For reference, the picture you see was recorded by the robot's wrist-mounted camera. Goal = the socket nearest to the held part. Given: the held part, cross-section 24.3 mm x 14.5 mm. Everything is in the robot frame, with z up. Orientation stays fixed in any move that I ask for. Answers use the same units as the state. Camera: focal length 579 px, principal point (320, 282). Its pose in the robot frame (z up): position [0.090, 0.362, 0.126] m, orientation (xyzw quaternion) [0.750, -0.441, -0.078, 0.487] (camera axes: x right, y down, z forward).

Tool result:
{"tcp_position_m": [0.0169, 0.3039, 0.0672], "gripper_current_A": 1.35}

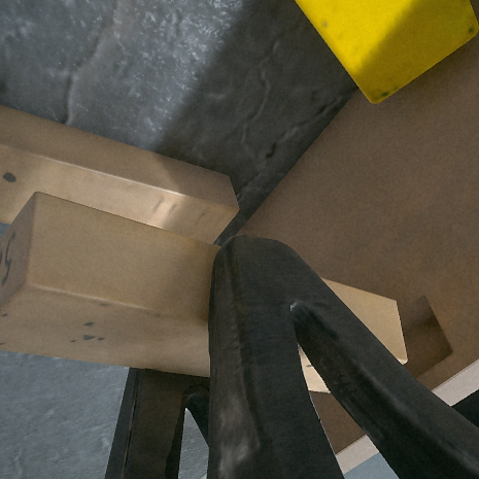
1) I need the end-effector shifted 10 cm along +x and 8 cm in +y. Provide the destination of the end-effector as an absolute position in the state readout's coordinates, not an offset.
[0.1169, 0.3839, 0.0672]
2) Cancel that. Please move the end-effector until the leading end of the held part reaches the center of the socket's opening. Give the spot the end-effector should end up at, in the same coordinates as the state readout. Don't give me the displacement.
[0.0168, 0.2902, 0.0669]
